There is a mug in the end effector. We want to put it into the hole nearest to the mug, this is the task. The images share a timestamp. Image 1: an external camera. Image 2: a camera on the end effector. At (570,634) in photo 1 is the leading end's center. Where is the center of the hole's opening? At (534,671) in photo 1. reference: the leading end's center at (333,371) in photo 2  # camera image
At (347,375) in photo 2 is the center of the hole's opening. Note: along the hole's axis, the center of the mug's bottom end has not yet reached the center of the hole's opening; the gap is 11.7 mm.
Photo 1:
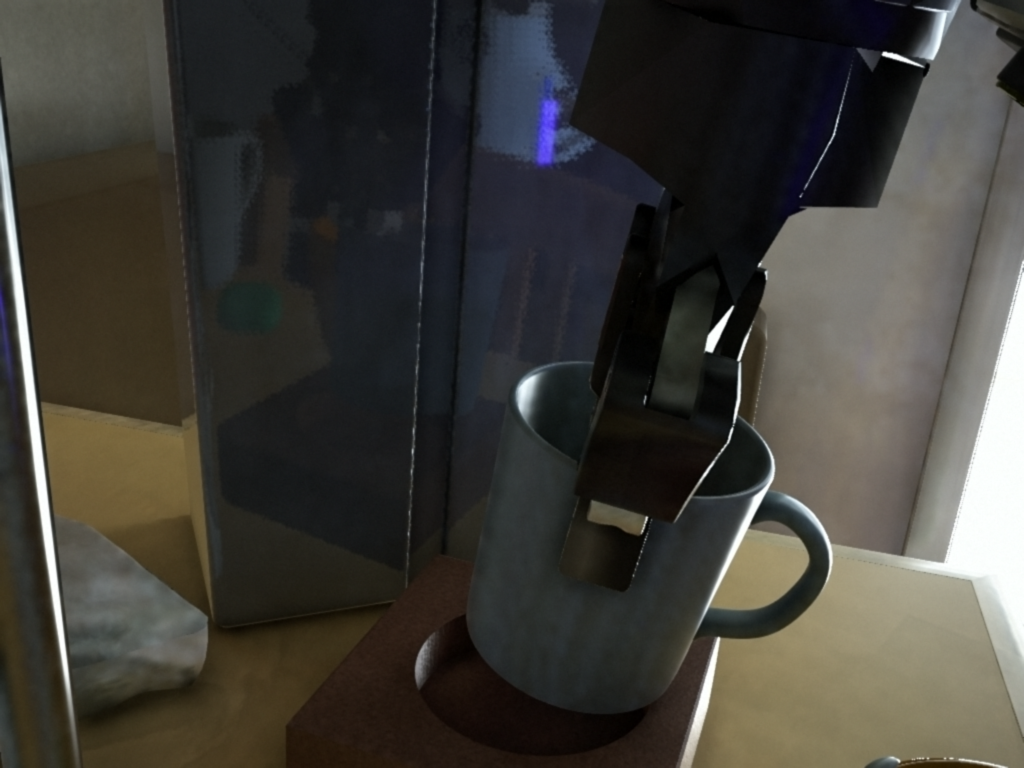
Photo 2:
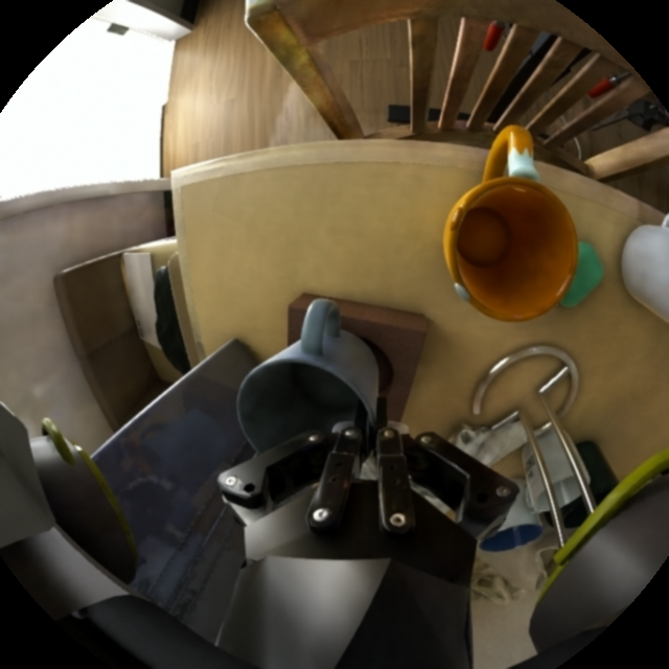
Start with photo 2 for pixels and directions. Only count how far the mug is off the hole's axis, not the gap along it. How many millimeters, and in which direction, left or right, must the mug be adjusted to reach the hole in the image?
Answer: 12.5 mm, right
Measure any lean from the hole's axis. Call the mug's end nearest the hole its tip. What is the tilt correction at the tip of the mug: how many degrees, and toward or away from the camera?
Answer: 10° toward the camera
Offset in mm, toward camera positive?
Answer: 6.7 mm
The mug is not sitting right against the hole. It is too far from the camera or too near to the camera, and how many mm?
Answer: Too near to the camera, by 6.7 mm.
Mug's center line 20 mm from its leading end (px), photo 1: (585,590)
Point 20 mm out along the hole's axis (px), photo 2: (342,387)
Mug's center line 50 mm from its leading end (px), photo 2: (318,398)
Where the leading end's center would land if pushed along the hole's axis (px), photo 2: (337,364)
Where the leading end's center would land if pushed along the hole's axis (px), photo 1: (568,661)
